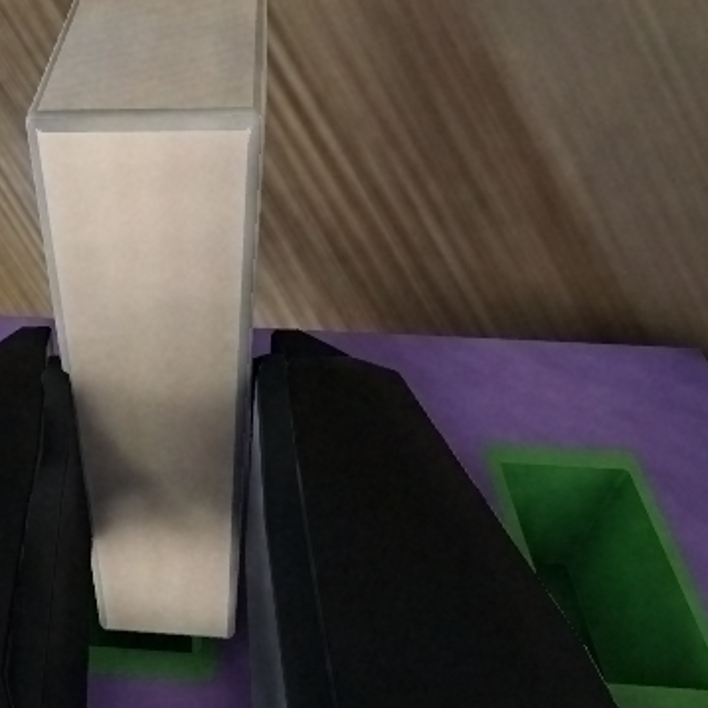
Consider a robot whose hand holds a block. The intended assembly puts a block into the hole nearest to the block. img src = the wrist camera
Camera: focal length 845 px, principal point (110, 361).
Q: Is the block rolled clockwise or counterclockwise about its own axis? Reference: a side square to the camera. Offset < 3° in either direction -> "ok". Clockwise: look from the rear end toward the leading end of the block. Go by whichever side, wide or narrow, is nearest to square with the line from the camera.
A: Clockwise
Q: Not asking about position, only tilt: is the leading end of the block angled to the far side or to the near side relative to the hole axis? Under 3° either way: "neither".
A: neither
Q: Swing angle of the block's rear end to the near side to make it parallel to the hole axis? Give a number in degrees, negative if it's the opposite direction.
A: 1
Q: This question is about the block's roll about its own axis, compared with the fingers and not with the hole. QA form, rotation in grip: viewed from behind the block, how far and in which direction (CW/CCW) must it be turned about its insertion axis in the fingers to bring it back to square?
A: 5° CCW
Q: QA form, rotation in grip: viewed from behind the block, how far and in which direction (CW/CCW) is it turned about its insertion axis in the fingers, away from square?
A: 5° CW
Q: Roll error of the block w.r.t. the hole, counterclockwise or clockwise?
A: Clockwise
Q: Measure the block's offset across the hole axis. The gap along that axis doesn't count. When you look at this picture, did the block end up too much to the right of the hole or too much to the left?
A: right
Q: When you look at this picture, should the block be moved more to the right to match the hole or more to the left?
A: left
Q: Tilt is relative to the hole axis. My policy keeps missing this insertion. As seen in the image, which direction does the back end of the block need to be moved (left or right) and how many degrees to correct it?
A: Right, 4 degrees
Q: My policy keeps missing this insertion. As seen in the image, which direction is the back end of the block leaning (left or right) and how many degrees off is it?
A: Left, 4 degrees
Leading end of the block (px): (175, 529)
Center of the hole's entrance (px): (137, 534)
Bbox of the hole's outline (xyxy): [56, 438, 204, 654]
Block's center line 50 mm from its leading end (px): (165, 159)
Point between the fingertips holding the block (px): (164, 425)
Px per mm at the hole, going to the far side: 6.8
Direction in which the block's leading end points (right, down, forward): [0.07, 0.74, 0.67]
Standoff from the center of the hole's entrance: 1 mm
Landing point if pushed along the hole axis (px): (175, 535)
